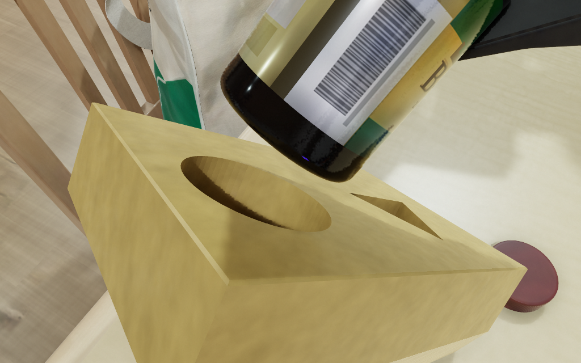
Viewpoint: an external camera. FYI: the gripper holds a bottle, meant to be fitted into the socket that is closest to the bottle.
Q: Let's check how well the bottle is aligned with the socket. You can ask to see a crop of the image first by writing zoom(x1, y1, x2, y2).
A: zoom(120, 0, 480, 360)
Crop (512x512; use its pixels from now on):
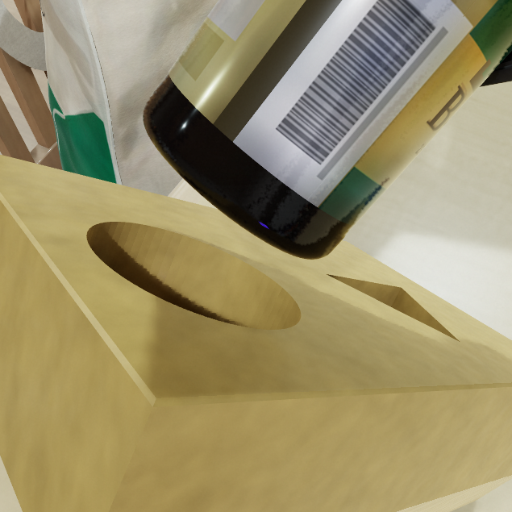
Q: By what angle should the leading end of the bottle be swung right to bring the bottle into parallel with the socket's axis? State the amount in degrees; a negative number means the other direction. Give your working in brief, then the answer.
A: Leading end at (232, 189)
30 mm back along its center line: (328, 68)
If it were straight, that would be at (291, 46)
The difference has a component of 41.9 px right
At about 5.21 px/mm, that's 41.9 / 5.21 = 8.0 mm
Its tail end leans asin(8.0 / 30) = 15° that way, so its leading end points left
So: 15
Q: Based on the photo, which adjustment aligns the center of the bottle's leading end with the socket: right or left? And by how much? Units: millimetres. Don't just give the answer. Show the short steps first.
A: Leading end at (232, 189), socket at (197, 270)
Gap along the axis ≈ 18.8 mm
Pushed straight in, it lands at (198, 269)
Its miss has a component of 0.6 px right
Scale that way ≈ 4.69 px/mm
Offset = 0.6 / 4.69 = 0.1 mm
So: left, 0.1 mm
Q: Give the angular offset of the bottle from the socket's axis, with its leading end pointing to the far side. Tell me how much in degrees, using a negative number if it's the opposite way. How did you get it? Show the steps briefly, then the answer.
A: If it were straight, the bottle would be seen about 82° from end-on
It's seen about 78° from end-on
Its tail end leans 82 - 78 = 4° to the near side, so its leading end points to the far side
So: 4
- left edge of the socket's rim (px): (91, 226)
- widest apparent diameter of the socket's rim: 230 px
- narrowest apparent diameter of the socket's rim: 68 px
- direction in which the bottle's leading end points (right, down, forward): [-0.62, 0.73, 0.29]
